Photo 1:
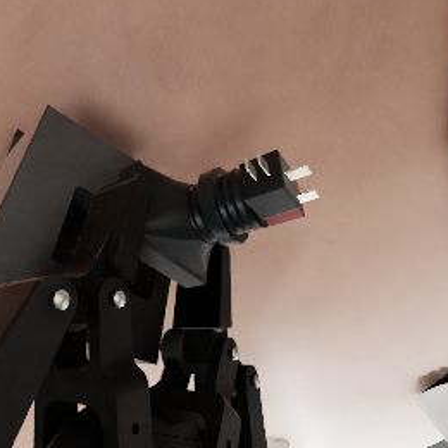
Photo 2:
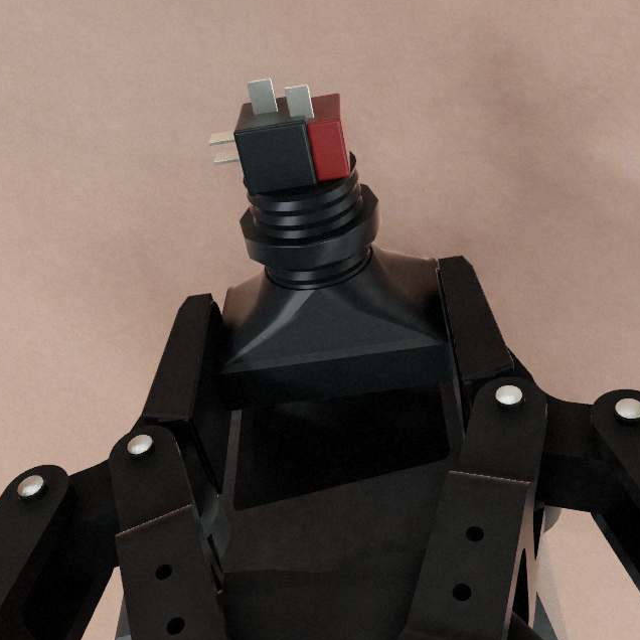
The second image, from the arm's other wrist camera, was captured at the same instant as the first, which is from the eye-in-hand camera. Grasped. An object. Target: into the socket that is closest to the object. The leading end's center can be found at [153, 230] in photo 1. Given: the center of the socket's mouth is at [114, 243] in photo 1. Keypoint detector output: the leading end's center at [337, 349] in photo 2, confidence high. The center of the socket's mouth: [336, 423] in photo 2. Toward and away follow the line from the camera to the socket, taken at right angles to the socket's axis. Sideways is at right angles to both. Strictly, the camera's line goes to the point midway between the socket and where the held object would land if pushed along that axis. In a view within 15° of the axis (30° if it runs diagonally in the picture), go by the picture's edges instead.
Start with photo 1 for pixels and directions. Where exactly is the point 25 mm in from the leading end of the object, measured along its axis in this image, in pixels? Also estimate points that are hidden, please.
[204, 213]

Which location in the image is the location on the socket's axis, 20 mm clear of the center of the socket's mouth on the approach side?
[141, 234]

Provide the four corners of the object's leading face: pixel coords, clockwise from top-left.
[118, 167], [187, 223], [186, 289], [105, 240]

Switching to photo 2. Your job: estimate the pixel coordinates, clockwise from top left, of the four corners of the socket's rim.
[243, 394], [432, 341], [451, 457], [232, 512]

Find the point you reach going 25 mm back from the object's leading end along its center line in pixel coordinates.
[317, 256]

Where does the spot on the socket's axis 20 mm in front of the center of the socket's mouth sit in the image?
[304, 368]

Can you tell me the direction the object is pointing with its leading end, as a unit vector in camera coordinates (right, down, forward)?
[0.17, 0.85, 0.50]

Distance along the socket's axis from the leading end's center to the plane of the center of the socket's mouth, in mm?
18 mm

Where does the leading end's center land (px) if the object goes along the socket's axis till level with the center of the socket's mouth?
[363, 397]

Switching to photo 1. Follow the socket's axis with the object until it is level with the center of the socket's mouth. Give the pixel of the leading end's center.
[129, 239]

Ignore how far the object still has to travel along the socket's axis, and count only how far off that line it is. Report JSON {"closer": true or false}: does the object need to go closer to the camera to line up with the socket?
{"closer": true}

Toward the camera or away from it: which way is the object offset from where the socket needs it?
Away

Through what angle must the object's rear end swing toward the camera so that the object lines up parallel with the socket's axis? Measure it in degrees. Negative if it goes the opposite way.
14

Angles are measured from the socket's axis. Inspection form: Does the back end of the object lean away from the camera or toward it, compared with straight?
The back end leans 14° away from the camera.
